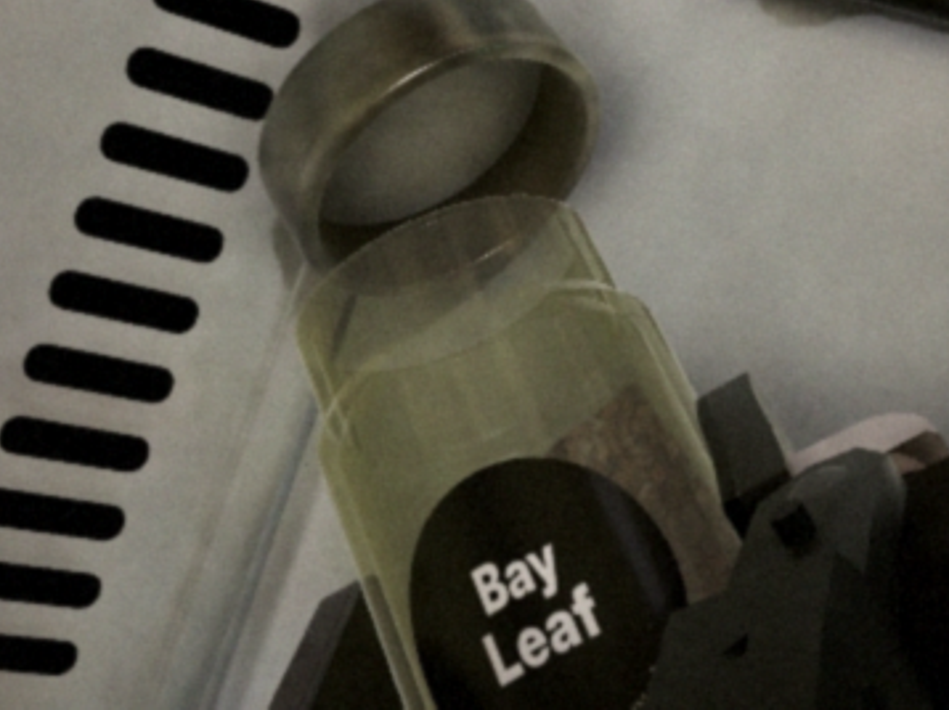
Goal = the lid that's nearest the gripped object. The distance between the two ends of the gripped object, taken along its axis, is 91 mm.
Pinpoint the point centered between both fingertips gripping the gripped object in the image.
(579, 548)
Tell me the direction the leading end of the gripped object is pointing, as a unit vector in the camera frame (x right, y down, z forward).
[-0.41, -0.78, 0.48]
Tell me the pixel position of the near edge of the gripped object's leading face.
(393, 226)
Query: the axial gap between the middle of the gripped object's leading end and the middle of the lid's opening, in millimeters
12
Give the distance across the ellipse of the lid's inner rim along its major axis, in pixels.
304
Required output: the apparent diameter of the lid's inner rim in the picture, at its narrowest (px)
178
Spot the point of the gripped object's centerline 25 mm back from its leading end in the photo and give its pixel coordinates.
(524, 469)
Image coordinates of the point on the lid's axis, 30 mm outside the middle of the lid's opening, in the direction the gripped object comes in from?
(581, 351)
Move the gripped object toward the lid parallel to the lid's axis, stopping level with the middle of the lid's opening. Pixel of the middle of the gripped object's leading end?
(400, 222)
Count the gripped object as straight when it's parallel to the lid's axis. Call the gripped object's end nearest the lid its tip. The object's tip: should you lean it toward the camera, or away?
away
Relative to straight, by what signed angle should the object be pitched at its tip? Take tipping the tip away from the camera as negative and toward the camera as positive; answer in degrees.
-4°
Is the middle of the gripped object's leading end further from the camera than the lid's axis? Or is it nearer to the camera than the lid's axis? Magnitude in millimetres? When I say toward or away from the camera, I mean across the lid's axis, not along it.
0 mm
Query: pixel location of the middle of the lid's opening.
(459, 180)
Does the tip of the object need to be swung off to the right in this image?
No.
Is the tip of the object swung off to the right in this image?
Yes.
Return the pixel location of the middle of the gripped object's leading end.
(445, 290)
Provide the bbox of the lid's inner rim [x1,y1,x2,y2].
[319, 61, 587, 288]
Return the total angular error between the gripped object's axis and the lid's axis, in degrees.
9
